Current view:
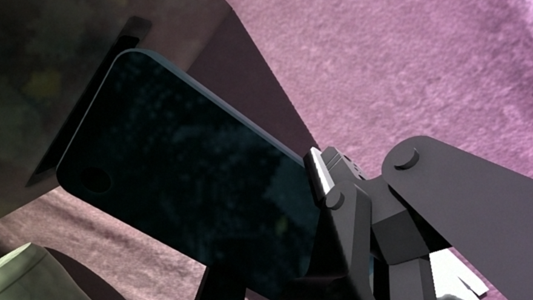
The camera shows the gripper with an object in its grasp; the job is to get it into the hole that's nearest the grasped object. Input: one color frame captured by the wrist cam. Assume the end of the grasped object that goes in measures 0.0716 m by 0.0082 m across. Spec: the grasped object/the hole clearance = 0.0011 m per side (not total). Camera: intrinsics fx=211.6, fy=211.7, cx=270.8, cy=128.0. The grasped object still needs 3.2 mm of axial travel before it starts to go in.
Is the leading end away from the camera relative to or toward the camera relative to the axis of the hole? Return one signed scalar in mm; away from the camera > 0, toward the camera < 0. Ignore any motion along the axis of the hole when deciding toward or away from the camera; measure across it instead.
-2.1
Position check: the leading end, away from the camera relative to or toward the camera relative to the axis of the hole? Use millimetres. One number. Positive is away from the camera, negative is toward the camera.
-2.1
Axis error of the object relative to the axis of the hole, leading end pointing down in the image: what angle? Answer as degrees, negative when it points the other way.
5.8
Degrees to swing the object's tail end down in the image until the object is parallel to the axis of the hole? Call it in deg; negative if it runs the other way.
5.8
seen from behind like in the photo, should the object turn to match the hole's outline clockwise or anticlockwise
anticlockwise
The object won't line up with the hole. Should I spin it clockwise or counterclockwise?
Spin it 1.9° counterclockwise.
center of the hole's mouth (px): [84, 110]
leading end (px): [89, 114]
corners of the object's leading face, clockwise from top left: [117, 47], [131, 49], [68, 165], [50, 175]
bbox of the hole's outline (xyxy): [32, 34, 141, 176]
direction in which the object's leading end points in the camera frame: [-0.79, -0.58, -0.20]
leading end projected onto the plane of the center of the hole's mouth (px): [82, 109]
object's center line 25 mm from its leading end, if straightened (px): [142, 155]
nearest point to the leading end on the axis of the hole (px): [91, 116]
